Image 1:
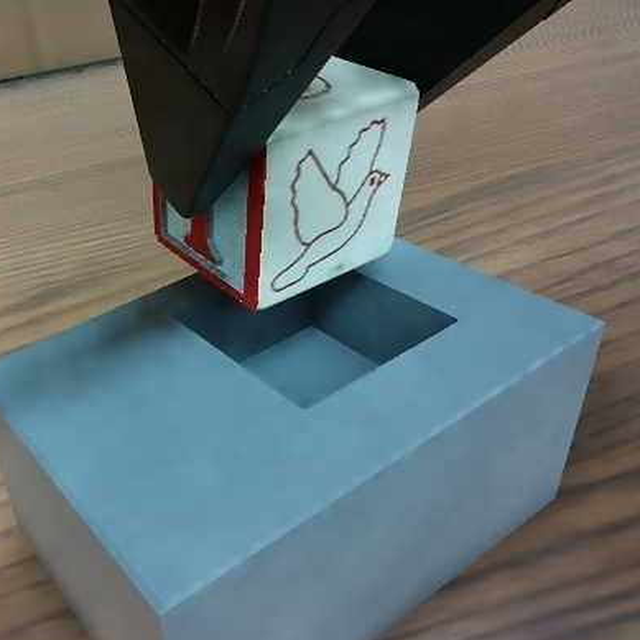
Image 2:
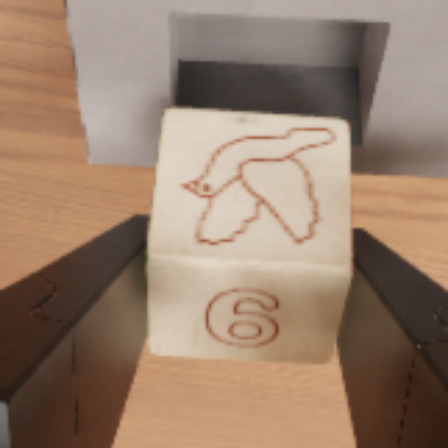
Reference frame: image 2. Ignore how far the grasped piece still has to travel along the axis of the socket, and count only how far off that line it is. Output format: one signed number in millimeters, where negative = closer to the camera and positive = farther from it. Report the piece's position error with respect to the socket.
13

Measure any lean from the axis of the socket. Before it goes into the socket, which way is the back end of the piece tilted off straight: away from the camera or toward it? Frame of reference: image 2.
The back end is tilted 5° toward the camera.

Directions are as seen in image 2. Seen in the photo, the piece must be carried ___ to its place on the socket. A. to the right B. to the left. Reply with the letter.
A

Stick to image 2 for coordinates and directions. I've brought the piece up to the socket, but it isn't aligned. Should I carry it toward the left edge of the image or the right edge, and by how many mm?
The right edge, 4 mm
